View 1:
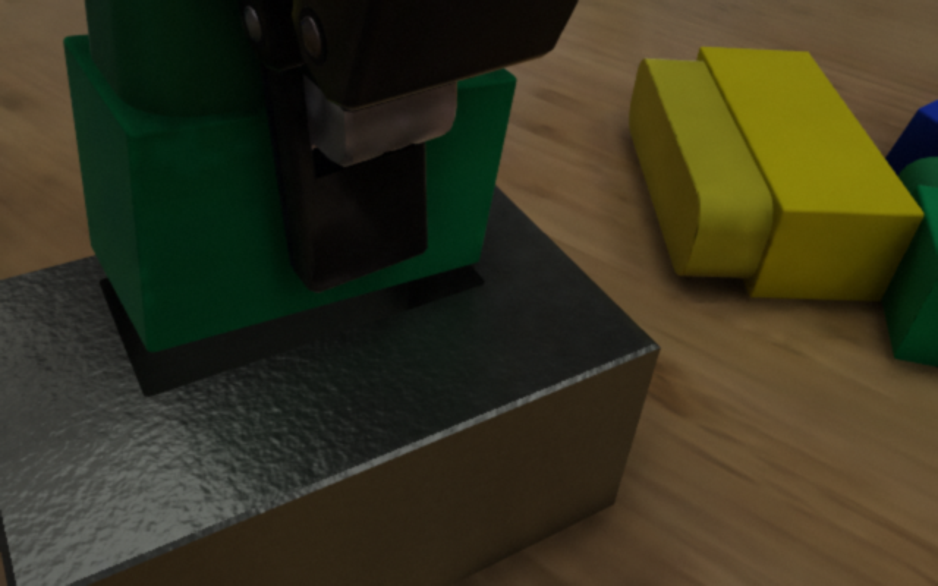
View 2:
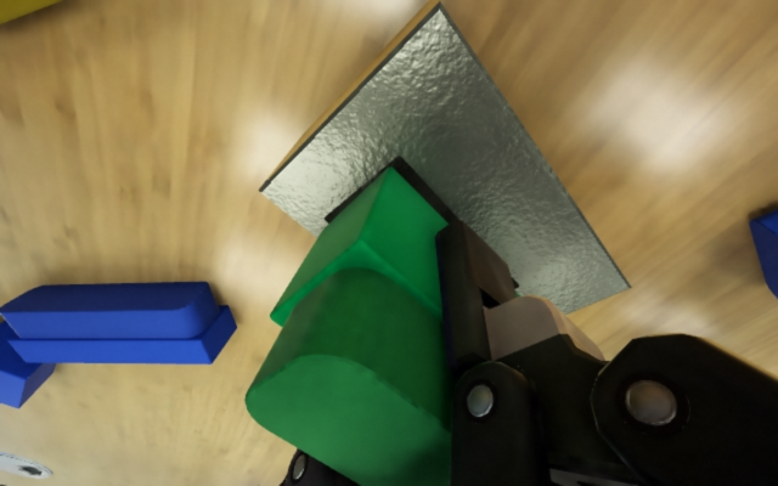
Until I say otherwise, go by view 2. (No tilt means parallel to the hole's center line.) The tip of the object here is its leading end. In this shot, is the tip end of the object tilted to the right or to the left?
It's tilted to the right.

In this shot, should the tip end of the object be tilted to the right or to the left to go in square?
It should be tilted to the left.

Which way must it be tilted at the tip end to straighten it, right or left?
left

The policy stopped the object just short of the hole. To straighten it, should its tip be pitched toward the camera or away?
Its tip should be pitched toward the camera.

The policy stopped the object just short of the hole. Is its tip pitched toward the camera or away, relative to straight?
Its tip is pitched away from the camera.

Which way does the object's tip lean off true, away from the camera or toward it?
Away

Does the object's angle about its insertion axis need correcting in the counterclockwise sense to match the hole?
No.

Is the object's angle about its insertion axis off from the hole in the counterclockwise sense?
Yes.
